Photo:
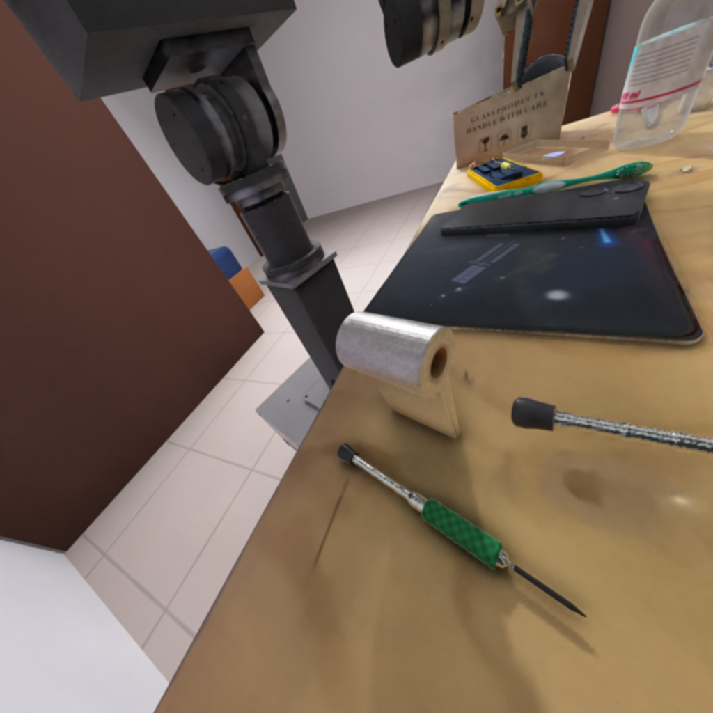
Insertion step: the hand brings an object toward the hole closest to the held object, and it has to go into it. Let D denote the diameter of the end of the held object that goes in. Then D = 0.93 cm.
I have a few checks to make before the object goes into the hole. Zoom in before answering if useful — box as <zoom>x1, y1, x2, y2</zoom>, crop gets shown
<zoom>363, 220, 713, 570</zoom>
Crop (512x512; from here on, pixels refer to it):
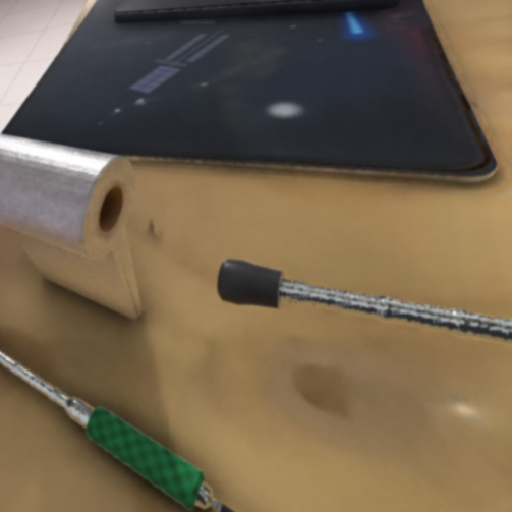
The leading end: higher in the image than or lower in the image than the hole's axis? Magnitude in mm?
Lower, 7.7 mm
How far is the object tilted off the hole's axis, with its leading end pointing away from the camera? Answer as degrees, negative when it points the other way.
4
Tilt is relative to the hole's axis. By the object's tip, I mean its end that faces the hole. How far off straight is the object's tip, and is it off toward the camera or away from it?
4°, away from the camera
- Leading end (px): (222, 279)
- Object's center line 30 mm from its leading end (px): (439, 319)
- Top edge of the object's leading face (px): (224, 257)
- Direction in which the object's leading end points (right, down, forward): [-0.72, -0.06, 0.69]
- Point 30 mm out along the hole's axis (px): (247, 248)
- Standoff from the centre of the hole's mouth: 27.3 mm
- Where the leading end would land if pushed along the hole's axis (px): (104, 238)
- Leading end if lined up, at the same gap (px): (232, 244)
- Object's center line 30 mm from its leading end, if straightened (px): (429, 350)
